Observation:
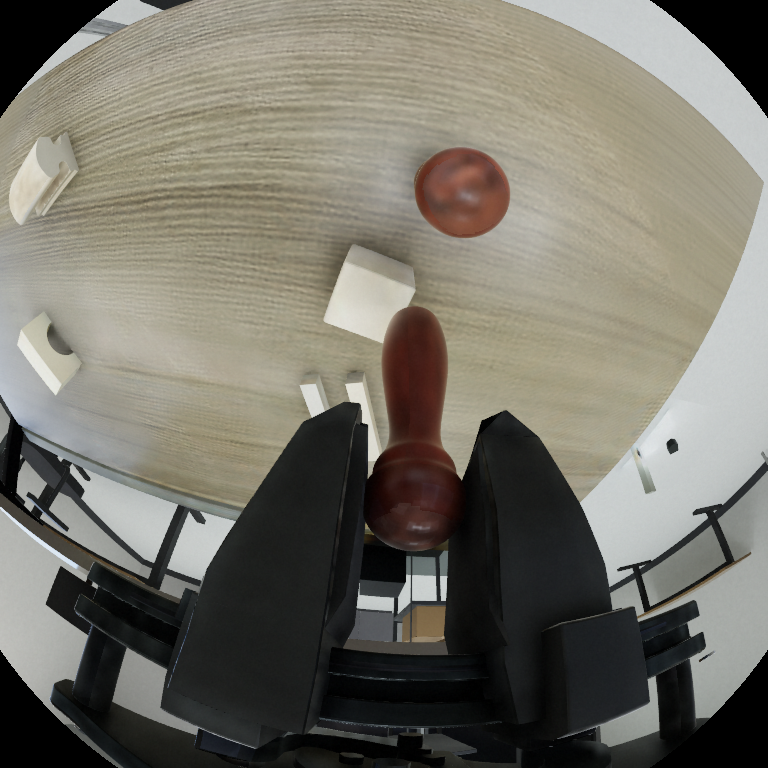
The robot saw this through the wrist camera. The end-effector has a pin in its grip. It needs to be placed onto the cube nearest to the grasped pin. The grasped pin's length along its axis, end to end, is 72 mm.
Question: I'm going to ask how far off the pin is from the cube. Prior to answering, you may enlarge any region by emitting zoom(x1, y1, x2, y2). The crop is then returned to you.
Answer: zoom(220, 160, 630, 570)
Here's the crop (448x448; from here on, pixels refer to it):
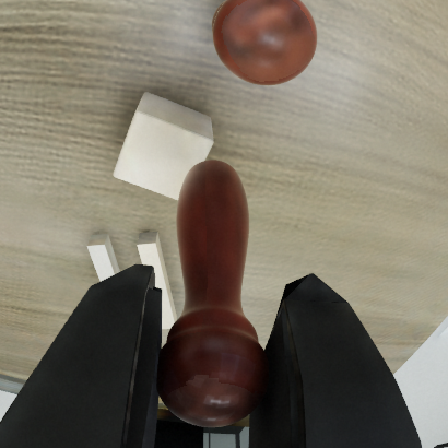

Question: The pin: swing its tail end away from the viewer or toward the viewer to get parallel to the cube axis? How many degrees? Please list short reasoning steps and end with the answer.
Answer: If it were straight, the pin would be seen about 29° from end-on
It's seen about 27° from end-on
Its tail end leans 29 - 27 = 2° toward the viewer, so its leading end points away from the viewer
Final answer: 2° away

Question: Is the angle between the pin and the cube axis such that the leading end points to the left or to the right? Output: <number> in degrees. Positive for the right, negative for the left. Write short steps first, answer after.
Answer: Leading end at (212, 184)
50 mm back along its center line: (212, 310)
If it were straight, that would be at (219, 315)
The difference has a component of 7.8 px to the left
At about 5.34 px/mm, that's 7.8 / 5.34 = 1.5 mm
Its tail end leans asin(1.5 / 50) = 2° that way, so its leading end points to the right
Final answer: 2

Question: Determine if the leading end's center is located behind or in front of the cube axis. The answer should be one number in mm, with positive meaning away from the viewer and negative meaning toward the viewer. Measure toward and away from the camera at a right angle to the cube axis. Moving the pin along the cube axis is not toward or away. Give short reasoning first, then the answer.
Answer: Leading end at (212, 184), cube at (161, 159)
Gap along the axis ≈ 24.1 mm
Pushed straight on, it lands at (210, 152)
Its miss has a component of 11.2 px toward the viewer
Scale that way ≈ 2.51 px/mm
Offset = 11.2 / 2.51 = 4.5 mm
Final answer: -4.5

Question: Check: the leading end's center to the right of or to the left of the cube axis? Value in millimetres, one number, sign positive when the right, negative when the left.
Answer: 17.4
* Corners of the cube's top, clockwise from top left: (135, 110), (215, 141), (183, 204), (111, 177)
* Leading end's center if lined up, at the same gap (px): (153, 192)
